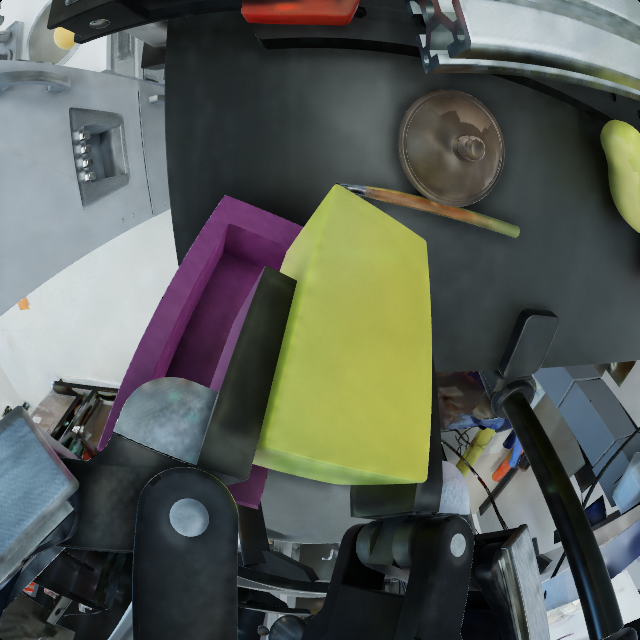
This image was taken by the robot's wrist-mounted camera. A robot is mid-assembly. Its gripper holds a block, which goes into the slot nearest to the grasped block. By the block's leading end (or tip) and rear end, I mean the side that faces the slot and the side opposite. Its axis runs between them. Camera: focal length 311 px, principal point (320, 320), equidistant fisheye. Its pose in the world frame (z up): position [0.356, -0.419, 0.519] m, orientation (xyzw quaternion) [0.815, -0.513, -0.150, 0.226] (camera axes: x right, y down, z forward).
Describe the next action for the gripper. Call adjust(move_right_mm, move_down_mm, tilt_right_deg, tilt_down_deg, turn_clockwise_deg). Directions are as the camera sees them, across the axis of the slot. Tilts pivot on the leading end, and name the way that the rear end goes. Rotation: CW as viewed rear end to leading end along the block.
adjust(-19.2, -12.3, -7, 4, 1)

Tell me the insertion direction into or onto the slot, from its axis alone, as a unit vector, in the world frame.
[-0.86, 0.00, -0.51]

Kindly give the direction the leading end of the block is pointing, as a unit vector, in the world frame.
[-0.90, 0.11, -0.43]

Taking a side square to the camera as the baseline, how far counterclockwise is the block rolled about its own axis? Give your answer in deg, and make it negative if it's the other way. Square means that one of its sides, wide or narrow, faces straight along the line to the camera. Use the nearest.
36

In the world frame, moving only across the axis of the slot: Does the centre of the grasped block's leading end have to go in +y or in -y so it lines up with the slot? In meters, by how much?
0.0217 m +y

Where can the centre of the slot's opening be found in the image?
(235, 315)

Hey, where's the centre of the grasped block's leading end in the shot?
(308, 356)

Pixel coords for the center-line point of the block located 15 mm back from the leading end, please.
(338, 334)

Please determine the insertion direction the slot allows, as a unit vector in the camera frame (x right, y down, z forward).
[-0.36, 0.39, 0.85]

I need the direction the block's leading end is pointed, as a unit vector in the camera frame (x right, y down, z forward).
[-0.48, 0.42, 0.77]

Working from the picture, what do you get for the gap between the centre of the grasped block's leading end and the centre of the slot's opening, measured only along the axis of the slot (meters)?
0.0082

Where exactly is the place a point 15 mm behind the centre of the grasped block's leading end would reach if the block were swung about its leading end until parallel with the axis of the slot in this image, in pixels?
(331, 337)

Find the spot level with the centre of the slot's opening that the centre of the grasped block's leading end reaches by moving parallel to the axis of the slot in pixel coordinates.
(299, 365)
